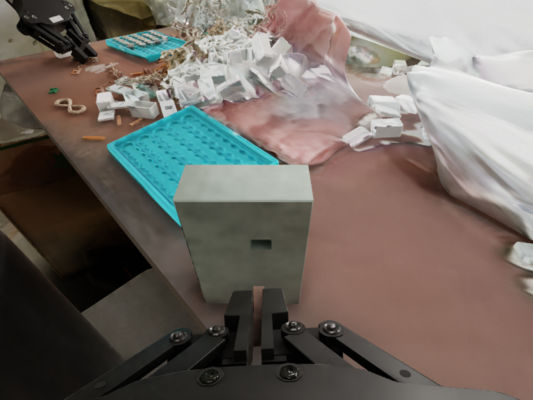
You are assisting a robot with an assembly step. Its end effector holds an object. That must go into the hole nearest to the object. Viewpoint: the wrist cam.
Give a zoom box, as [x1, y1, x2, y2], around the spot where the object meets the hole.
[150, 210, 330, 390]
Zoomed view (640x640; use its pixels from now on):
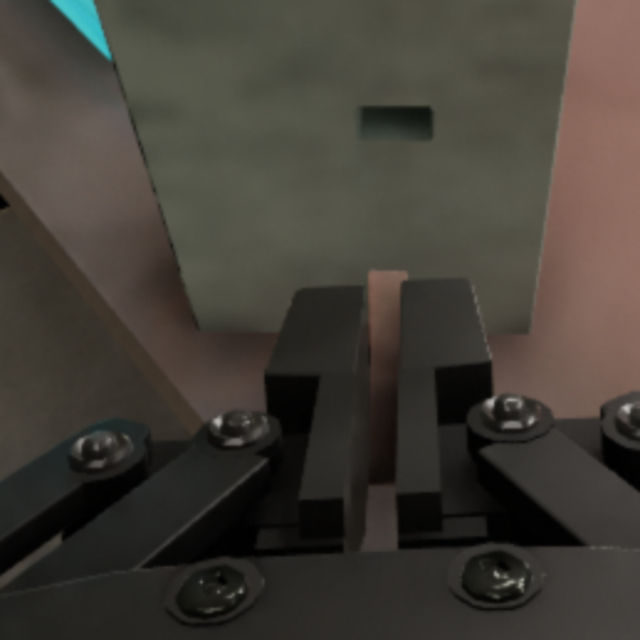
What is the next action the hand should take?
Swing the object's rear end 2° to the left and 11° toward the viewer, pivoting on its leading end. Twist it 7° anticlockwise, as seen from its rear end. Shift the object 0.73 cm toward the viewer. Then slide it straight in.
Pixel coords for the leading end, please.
(387, 272)
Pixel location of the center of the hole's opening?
(394, 124)
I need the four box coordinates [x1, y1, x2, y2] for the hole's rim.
[353, 106, 433, 141]
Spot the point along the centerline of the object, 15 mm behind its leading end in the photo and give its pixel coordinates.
(387, 414)
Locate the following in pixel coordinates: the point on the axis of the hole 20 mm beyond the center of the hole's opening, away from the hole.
(388, 277)
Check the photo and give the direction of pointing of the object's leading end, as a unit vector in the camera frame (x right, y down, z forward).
[-0.02, -0.81, 0.59]
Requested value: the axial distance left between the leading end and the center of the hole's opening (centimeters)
1.52
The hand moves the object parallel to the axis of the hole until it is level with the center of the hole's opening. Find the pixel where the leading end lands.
(391, 161)
